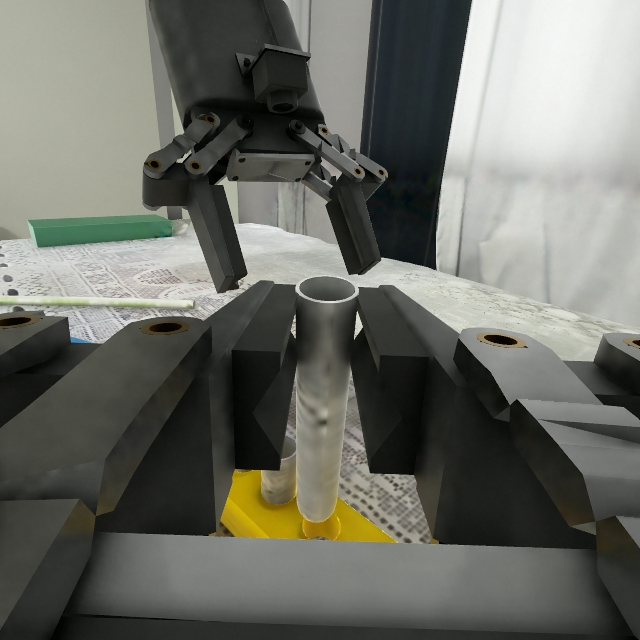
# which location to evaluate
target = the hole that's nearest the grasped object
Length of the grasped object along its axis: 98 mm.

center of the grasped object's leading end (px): (316, 508)
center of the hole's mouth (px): (321, 525)
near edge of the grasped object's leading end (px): (315, 524)
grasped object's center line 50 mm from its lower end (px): (320, 418)
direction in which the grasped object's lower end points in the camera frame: [-0.04, 0.86, 0.51]
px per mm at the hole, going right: 2.3
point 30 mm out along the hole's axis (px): (325, 472)
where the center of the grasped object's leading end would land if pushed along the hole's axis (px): (314, 539)
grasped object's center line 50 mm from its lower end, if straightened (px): (322, 404)
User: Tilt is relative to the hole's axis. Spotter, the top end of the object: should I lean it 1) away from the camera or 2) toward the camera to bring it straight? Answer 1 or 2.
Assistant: 1
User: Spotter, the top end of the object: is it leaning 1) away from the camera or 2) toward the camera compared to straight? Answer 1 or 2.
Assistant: 2
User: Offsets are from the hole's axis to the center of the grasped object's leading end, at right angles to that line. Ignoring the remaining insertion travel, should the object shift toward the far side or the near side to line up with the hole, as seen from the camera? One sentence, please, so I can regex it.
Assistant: It should shift toward the far side.
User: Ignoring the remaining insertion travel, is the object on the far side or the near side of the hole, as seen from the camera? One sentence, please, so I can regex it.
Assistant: It is on the near side.
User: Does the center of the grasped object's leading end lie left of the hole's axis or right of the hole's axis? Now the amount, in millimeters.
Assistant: left, 2.7 mm
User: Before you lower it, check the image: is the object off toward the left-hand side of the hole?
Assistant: Yes
